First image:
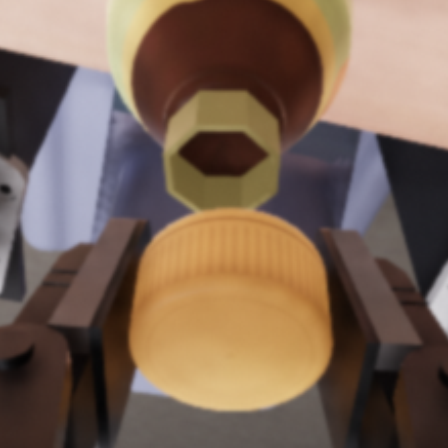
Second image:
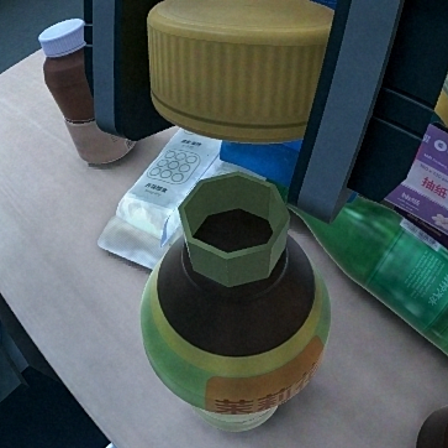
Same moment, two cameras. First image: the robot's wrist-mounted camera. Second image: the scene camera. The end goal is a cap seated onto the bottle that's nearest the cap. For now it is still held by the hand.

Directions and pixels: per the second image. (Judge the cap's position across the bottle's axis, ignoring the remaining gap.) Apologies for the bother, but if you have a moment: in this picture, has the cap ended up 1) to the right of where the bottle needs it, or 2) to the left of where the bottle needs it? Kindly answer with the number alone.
1
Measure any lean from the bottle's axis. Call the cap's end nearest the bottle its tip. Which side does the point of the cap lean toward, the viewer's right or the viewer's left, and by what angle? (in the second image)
The viewer's left, 4°
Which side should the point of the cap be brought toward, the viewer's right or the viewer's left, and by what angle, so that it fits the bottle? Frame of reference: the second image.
The viewer's right, 4°
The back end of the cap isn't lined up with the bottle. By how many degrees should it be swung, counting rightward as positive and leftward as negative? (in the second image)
-4°
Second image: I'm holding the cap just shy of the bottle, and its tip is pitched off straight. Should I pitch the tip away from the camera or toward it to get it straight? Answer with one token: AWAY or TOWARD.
AWAY
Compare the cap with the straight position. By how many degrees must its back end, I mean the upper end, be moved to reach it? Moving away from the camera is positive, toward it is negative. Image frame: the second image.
-7°
